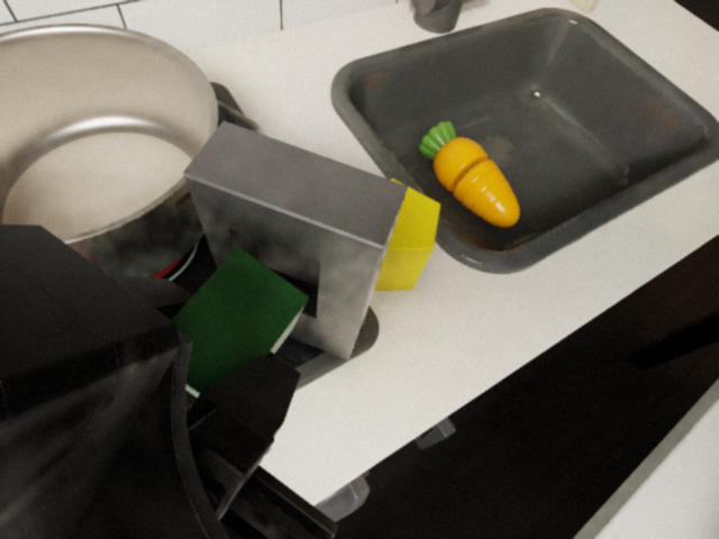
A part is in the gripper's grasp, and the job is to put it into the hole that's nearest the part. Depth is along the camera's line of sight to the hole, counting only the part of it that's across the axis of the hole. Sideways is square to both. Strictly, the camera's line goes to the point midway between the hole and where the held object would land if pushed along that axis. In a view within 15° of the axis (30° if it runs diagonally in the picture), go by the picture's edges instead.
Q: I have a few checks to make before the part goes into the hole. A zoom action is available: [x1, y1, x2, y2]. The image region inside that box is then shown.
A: [160, 140, 460, 440]
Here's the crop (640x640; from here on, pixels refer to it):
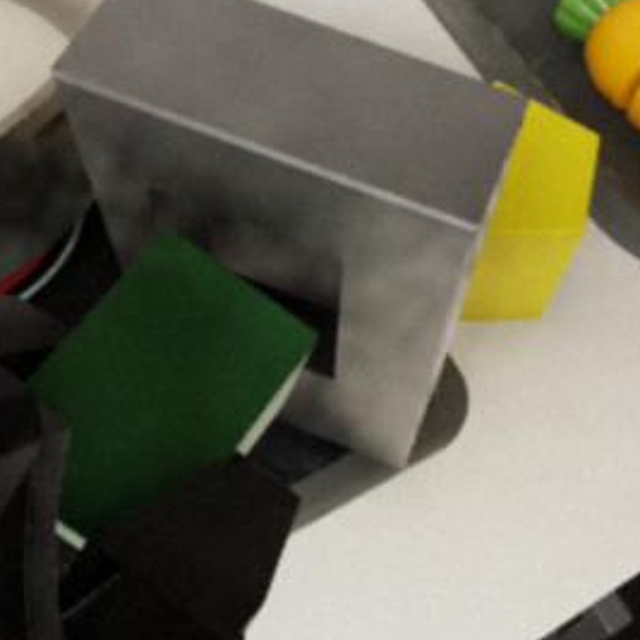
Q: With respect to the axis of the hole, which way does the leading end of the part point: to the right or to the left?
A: right
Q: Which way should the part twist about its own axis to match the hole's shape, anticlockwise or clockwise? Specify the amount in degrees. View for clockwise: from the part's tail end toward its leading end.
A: anticlockwise, 11 degrees
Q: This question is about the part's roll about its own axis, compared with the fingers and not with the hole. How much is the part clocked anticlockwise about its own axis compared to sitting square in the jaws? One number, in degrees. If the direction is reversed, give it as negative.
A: -7
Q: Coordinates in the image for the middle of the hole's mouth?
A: [251, 295]
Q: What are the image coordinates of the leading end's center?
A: [234, 323]
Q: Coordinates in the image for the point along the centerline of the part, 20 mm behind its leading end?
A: [149, 427]
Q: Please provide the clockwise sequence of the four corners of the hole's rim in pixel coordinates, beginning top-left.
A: [146, 186], [343, 260], [334, 380], [182, 321]
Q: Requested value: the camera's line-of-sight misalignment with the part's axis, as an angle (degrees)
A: 73 degrees
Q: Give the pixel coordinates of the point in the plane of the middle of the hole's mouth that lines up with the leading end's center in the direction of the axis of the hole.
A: [249, 295]
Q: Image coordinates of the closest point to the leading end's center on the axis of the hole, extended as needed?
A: [236, 323]
